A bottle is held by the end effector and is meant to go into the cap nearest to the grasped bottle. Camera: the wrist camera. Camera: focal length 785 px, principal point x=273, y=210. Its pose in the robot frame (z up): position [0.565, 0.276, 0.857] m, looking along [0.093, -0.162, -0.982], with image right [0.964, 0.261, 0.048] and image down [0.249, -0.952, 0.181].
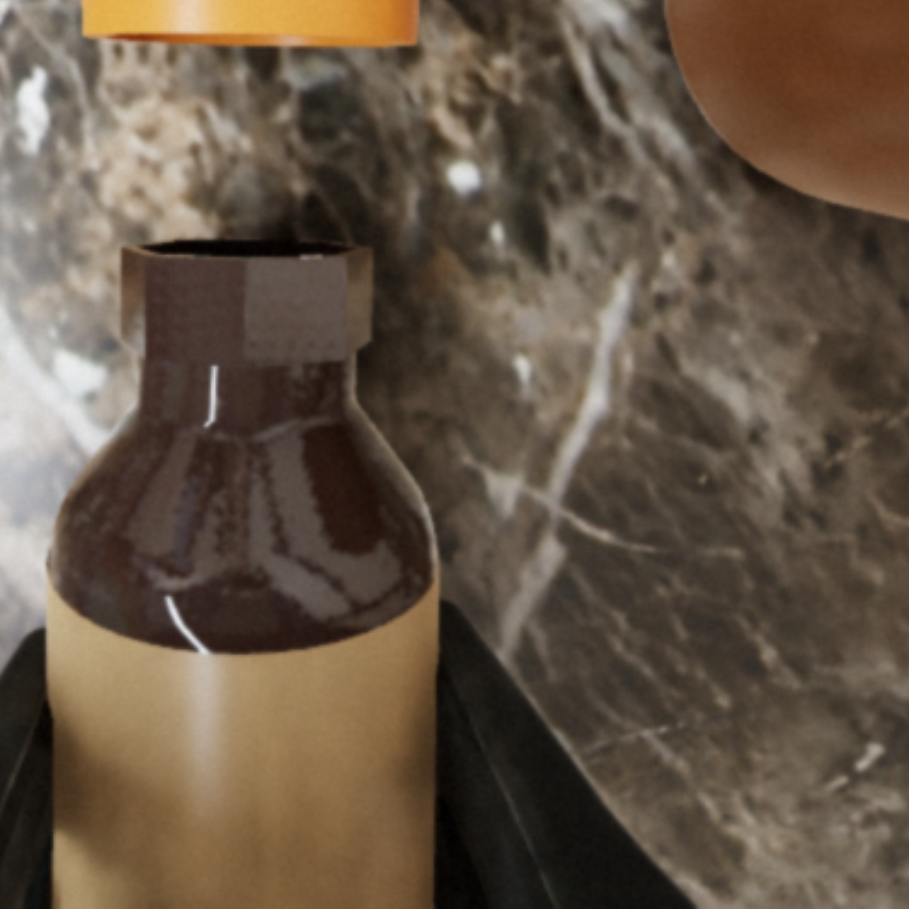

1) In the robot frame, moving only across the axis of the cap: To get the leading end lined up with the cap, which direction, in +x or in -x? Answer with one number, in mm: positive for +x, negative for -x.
0.0
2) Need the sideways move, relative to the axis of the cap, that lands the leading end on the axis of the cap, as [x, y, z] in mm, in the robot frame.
[0.0, 0.0, 3.4]
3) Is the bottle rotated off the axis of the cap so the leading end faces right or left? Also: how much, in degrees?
0°
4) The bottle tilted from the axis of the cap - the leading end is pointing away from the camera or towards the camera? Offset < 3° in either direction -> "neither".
away
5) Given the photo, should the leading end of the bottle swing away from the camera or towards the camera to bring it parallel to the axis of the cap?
towards
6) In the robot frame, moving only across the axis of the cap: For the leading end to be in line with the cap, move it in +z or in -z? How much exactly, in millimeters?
Hard to tell from this view: somewhere between 18.0 mm -z and 7.0 mm +z. A closer look or another angle would help.
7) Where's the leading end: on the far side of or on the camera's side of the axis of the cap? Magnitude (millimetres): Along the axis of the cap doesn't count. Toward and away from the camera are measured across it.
Can't tell exactly from this view: somewhere between 16.0 mm to the camera's side and 13.0 mm to the far side. I'd look again from closer, or from another side.
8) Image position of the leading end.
x=247, y=247
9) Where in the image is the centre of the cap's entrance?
x=250, y=40
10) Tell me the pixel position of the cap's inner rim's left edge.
x=105, y=37
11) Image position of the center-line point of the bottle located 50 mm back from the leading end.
x=243, y=690
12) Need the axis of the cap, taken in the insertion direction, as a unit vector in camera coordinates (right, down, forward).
[0.02, -0.98, -0.18]
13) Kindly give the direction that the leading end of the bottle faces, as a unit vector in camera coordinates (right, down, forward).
[0.01, -1.00, -0.04]
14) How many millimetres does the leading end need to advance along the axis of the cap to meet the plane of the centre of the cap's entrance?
22.1 mm
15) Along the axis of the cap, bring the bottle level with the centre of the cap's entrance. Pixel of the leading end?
x=250, y=42
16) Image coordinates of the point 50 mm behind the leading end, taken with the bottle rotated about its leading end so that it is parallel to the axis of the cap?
x=240, y=649
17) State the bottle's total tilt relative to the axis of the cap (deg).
8°
